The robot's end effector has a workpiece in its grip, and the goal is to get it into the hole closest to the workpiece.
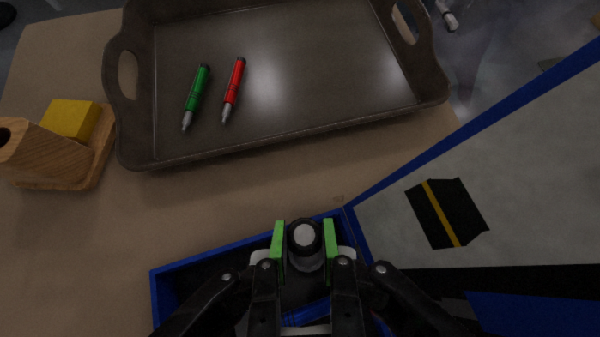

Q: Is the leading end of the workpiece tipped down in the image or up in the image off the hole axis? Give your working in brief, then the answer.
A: Leading end at [305, 238]
20 mm back along its center line: [304, 235]
If it were straight, that would be at [304, 237]
The difference has a component of 1.7 px up in the image
At about 1.45 px/mm, that's 1.7 / 1.45 = 1.2 mm
Its back end leans asin(1.2 / 20) = 3° that way, so its leading end points down in the image
Answer: Down

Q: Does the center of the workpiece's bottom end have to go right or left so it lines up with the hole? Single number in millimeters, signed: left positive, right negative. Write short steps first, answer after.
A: Leading end at [305, 238], hole at [307, 251]
Gap along the axis ≈ 45.7 mm
Pushed straight in, it lands at [306, 241]
Its miss has a component of 1.3 px left
Scale that way ≈ 1.0 px/mm
Offset = 1.3 / 1.0 = 1.3 mm
Answer: -1.3

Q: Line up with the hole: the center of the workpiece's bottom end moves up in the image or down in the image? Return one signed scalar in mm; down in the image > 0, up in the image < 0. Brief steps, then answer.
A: Leading end at [305, 238], hole at [307, 251]
Gap along the axis ≈ 45.7 mm
Pushed straight in, it lands at [306, 241]
Its miss has a component of 10.2 px up in the image
Scale that way ≈ 1.05 px/mm
Offset = 10.2 / 1.05 = 9.7 mm
Answer: 9.7

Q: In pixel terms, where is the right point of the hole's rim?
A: [323, 251]

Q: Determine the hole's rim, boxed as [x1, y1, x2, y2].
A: [291, 234, 323, 268]

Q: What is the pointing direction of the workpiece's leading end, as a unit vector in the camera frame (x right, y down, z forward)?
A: [0.00, 0.38, 0.93]

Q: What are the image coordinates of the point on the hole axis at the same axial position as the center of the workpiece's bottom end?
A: [306, 251]
